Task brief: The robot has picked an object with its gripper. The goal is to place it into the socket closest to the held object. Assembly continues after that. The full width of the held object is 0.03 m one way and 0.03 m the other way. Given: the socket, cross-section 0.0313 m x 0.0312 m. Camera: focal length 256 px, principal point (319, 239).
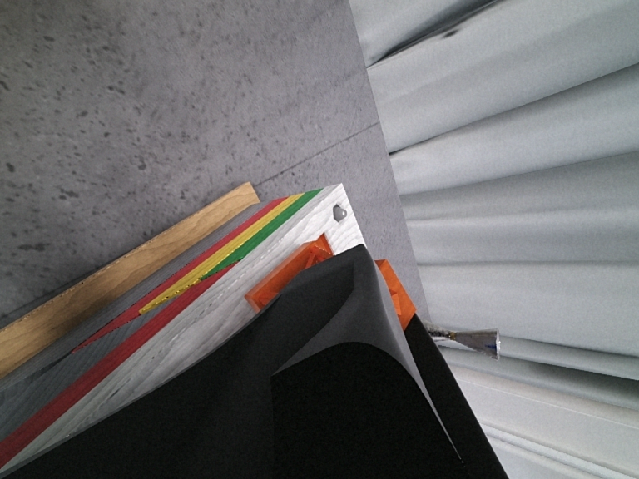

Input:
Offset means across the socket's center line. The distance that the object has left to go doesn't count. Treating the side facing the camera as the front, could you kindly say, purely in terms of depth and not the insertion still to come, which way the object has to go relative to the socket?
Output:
Toward the back
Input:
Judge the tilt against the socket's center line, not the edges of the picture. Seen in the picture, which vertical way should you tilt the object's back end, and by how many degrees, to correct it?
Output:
Down, 2°
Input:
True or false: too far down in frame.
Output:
True
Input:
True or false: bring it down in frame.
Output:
False
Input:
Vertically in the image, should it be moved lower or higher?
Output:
Higher
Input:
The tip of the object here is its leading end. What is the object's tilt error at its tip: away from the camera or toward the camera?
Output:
The tip is off by 16° away from the camera.
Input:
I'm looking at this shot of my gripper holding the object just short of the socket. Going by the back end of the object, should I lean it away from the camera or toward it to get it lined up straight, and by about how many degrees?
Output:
Away from the camera, 16°
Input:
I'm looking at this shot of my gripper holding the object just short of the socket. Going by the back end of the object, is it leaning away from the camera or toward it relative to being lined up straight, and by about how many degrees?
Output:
Toward the camera, 16°
